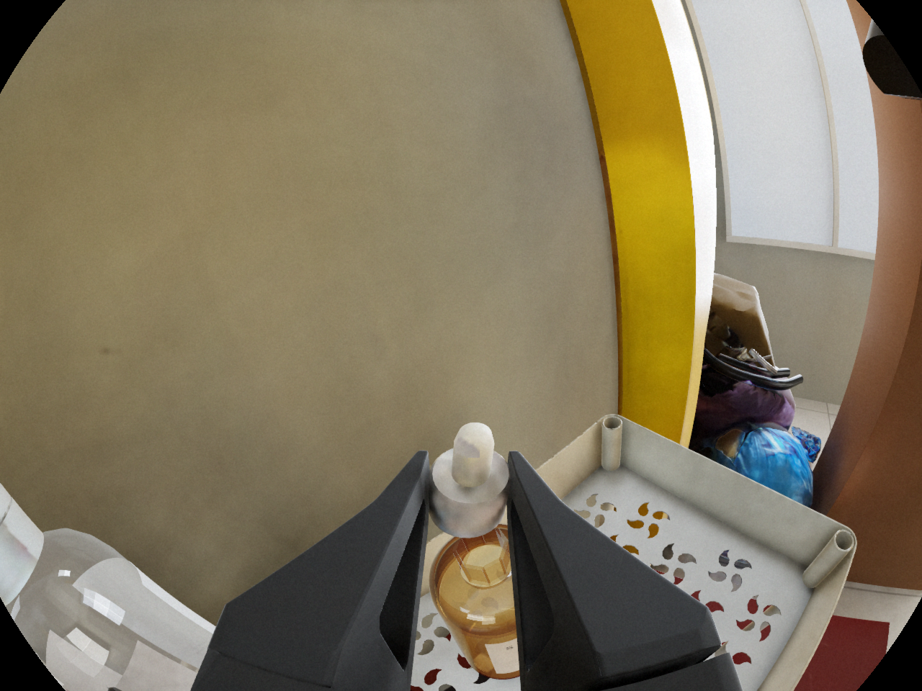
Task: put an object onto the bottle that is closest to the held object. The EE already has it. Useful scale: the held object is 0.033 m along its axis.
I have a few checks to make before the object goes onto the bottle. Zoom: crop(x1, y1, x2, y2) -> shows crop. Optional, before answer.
crop(350, 370, 600, 620)
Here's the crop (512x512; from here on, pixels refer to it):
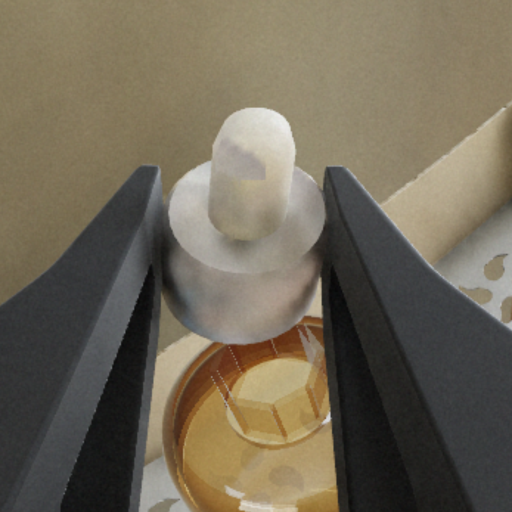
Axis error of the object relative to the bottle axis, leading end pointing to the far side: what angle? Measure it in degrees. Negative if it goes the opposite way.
8
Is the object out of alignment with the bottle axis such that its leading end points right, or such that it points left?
left
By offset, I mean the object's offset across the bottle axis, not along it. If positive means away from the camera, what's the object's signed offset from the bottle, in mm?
+4.0 mm
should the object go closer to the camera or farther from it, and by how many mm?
closer to the camera, 4.0 mm
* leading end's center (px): [239, 277]
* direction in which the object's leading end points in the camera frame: [0.01, 0.86, 0.52]
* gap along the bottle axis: 19.3 mm
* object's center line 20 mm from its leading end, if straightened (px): [208, 189]
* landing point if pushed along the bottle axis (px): [263, 342]
